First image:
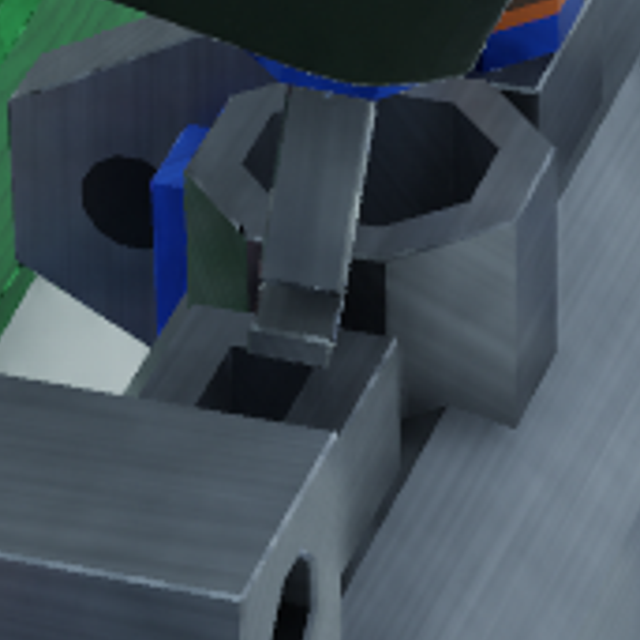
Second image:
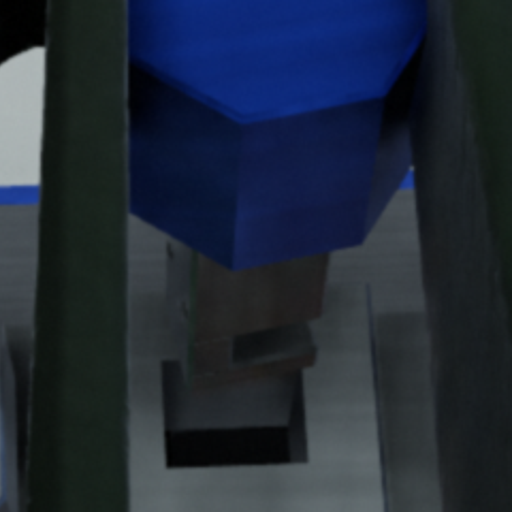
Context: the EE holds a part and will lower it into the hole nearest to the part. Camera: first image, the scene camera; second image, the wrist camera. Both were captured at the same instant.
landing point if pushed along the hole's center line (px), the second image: (238, 359)
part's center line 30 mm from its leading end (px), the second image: (259, 88)
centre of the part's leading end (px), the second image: (240, 335)
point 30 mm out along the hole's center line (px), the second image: (247, 275)
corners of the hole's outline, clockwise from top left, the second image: (160, 359), (301, 354), (309, 463), (165, 469)
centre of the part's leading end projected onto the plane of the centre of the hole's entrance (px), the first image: (296, 396)
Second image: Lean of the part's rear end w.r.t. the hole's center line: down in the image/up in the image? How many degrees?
up, 9°
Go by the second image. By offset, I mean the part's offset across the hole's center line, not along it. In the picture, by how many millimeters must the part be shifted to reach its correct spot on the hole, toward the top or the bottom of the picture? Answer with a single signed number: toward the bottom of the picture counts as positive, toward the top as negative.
+3.3 mm
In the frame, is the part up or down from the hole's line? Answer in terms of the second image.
It's up from the line in the frame.
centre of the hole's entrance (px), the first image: (255, 385)
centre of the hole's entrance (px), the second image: (233, 411)
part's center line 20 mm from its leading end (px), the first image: (330, 103)
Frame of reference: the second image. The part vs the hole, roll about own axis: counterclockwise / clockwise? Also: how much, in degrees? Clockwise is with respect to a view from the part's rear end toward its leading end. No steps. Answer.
counterclockwise, 10°
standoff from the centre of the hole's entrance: 5.8 mm
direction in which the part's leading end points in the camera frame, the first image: [-0.13, 0.80, 0.59]
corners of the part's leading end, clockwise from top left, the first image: (261, 288), (343, 304), (327, 371), (244, 355)
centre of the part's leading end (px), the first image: (294, 329)
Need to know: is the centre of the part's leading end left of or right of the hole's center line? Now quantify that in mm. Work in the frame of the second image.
right, 0.4 mm
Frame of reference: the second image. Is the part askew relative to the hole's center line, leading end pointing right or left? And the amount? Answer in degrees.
left, 1°
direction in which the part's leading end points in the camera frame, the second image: [0.03, 0.56, 0.83]
